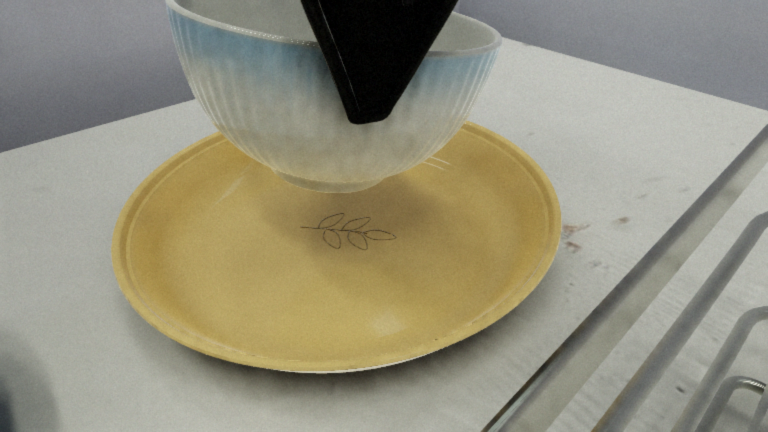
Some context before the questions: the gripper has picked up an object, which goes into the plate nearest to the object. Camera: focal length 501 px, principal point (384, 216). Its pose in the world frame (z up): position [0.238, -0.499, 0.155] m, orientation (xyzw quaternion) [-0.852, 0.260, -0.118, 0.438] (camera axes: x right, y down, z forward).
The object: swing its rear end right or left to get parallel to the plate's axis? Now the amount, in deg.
9.6° left
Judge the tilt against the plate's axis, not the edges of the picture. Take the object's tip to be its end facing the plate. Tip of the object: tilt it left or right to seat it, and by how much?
Right by 9.6°
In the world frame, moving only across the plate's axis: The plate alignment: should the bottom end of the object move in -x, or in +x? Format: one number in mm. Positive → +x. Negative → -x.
7.0
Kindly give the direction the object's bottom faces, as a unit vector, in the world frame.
[-0.18, 0.01, -0.98]
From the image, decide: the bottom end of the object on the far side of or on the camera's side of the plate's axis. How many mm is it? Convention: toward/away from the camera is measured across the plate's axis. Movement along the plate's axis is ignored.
7.6 mm to the camera's side
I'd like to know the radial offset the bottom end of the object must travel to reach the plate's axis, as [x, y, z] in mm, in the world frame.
[7.0, 5.1, 0.0]
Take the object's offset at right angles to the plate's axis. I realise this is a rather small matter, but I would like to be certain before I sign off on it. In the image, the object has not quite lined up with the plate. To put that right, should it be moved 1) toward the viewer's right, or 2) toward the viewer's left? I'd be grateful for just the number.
1
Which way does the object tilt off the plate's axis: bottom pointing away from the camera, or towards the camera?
Towards
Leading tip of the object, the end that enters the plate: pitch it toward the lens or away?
Away
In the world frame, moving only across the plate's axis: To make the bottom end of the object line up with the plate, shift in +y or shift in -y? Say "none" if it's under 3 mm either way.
+y
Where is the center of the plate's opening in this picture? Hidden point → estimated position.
(340, 191)
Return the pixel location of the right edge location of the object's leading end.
(385, 170)
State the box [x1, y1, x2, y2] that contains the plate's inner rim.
[119, 107, 552, 359]
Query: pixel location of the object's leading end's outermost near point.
(331, 194)
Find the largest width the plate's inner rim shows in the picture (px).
435
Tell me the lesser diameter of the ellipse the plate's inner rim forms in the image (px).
250
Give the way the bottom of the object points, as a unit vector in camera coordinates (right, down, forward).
[-0.13, 0.85, 0.50]
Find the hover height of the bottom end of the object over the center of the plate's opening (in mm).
18.2
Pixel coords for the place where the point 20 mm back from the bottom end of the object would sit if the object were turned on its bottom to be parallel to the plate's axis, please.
(323, 123)
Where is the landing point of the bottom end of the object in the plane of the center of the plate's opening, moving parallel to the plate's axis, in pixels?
(332, 201)
